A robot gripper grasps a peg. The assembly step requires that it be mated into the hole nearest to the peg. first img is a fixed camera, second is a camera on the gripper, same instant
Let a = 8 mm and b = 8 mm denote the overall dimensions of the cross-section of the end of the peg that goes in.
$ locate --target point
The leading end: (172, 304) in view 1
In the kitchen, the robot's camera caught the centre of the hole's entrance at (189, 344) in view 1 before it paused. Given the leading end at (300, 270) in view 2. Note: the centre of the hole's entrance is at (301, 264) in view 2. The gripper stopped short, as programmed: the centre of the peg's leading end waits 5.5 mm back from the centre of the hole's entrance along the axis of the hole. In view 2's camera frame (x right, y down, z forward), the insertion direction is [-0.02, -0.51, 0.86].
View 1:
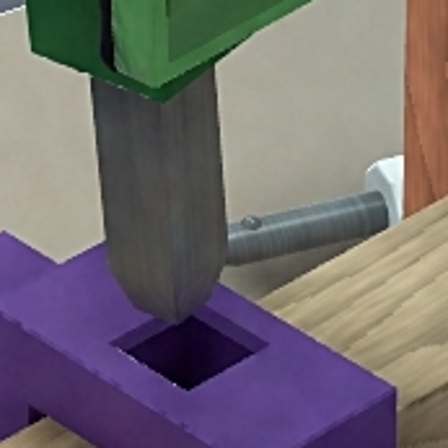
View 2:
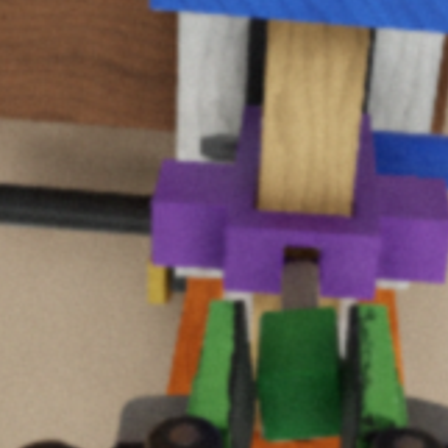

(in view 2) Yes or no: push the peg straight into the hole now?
No. Tilt the peg's back end 3 deg away from the camera, pivoting on its leading end. Turn it 9 deg clockwise, as seen from its back end. Move the peg 2 mm away from the camera. Then slide it straight in.

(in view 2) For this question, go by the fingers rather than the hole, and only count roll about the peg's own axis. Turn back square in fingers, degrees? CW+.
+7°
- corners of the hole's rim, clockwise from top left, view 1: (116, 343), (191, 302), (262, 344), (187, 386)
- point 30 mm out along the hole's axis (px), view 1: (184, 64)
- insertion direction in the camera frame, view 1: [-0.02, 0.82, 0.58]
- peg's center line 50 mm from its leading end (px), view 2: (301, 403)
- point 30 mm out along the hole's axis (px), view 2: (298, 342)
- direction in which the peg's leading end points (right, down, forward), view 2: [-0.05, -0.46, 0.89]
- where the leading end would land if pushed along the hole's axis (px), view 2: (301, 257)
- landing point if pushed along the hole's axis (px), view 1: (173, 353)
